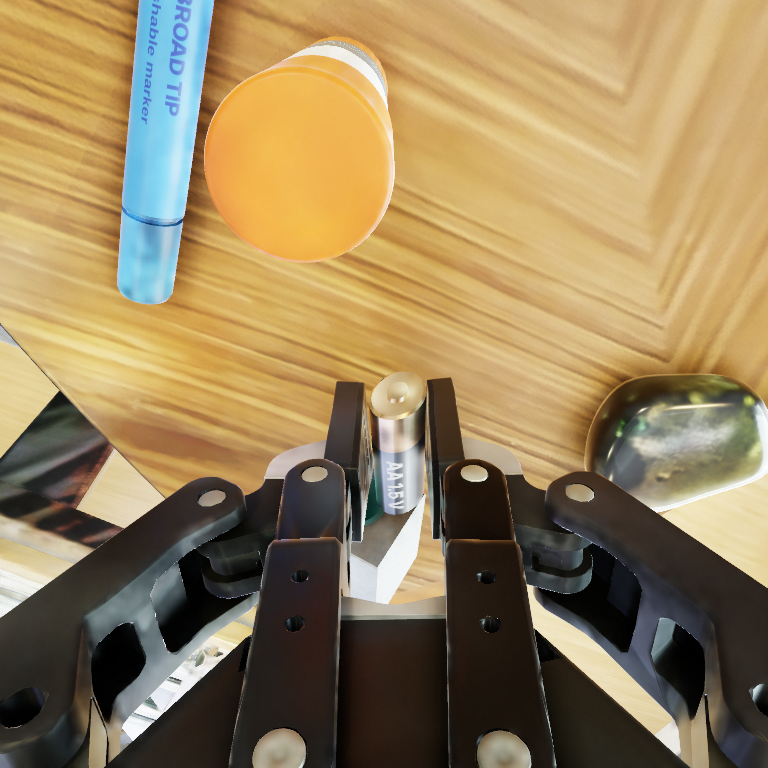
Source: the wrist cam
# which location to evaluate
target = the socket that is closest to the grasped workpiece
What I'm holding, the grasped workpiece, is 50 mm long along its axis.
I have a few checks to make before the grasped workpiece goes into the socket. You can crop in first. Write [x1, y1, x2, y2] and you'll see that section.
[290, 370, 500, 580]
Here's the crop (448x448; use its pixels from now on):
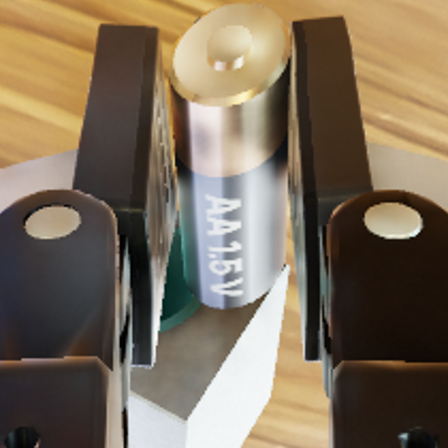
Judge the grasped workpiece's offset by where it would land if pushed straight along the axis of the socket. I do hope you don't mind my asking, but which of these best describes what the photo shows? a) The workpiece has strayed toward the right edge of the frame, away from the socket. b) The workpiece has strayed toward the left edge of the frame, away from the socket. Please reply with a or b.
a
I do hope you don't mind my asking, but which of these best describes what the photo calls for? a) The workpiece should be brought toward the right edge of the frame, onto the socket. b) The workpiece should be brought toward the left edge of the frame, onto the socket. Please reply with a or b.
b
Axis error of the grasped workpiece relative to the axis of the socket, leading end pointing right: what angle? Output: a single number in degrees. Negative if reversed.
4
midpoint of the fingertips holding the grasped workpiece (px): (230,91)
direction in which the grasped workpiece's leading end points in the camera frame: [0.03, 0.64, 0.77]
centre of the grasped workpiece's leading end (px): (234,267)
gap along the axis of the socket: 2.6 mm
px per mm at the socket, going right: 7.1
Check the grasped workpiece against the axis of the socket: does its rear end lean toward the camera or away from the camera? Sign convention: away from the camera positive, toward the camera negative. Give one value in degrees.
-4
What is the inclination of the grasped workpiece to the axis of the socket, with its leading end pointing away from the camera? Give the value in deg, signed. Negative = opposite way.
4
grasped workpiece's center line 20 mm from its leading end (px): (232,189)
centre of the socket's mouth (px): (147,280)
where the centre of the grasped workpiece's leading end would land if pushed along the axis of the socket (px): (233,277)
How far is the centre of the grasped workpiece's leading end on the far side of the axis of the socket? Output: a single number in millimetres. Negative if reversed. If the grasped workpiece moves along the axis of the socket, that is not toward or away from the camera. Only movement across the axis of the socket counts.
1.3
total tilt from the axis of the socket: 6°
